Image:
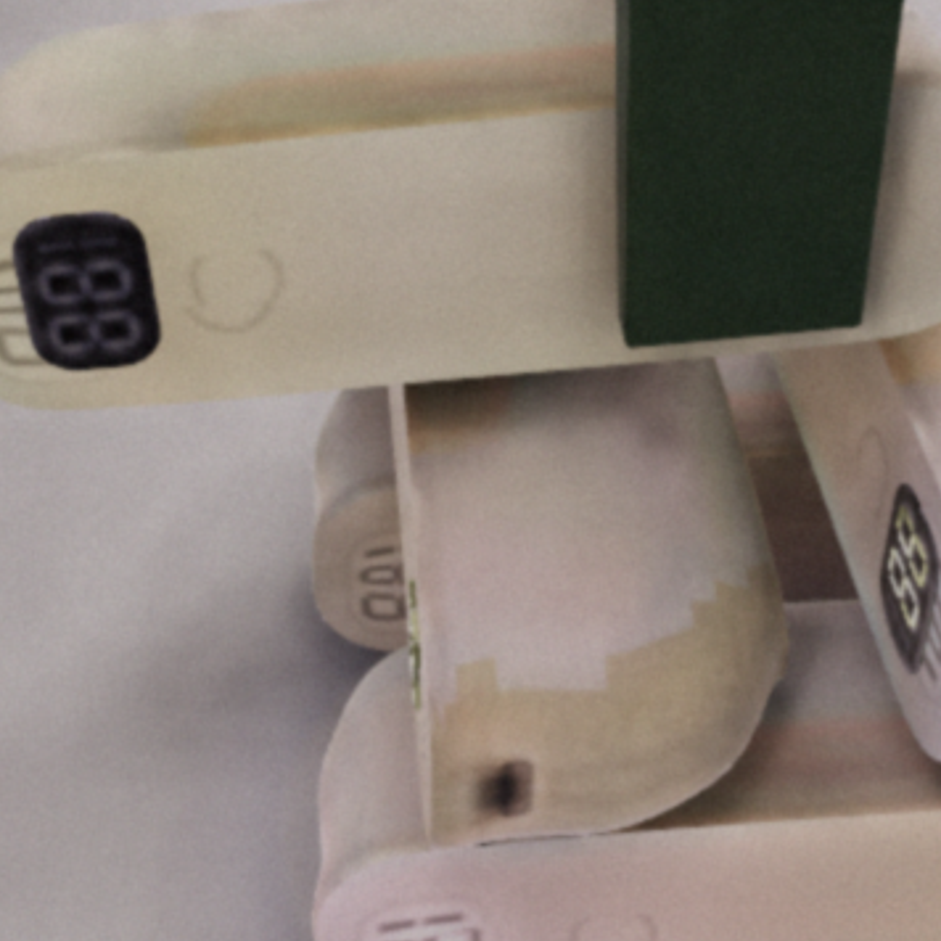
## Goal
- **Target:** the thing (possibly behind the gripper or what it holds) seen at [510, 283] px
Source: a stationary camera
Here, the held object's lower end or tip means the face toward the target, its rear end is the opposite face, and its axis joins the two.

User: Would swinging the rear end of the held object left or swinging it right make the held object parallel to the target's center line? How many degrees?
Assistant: right, 3.5 deg
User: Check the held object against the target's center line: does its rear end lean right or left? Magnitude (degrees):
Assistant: left, 3.5 deg
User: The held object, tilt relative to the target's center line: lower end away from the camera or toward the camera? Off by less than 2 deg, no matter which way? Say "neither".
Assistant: neither
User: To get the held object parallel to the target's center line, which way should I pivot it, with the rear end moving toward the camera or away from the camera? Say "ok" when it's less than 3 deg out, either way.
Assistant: ok
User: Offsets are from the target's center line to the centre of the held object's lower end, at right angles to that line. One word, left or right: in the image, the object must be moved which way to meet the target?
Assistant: right
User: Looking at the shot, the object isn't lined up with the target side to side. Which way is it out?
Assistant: Left
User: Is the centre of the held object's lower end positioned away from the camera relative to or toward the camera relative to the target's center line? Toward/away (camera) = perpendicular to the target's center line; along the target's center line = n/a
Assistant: toward
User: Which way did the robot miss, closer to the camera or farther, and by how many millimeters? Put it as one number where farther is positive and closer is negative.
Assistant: -12 mm
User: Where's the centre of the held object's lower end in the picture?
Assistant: (461, 297)
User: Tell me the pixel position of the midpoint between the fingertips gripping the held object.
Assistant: (686, 152)
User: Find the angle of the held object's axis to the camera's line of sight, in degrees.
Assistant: 50.8 deg
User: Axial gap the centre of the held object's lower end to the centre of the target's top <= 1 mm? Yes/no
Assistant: no
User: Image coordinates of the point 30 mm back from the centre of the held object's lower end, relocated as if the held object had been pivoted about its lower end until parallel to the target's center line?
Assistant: (463, 69)
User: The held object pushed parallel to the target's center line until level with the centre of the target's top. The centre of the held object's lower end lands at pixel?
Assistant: (460, 347)
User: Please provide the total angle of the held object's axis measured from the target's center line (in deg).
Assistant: 3.6 deg
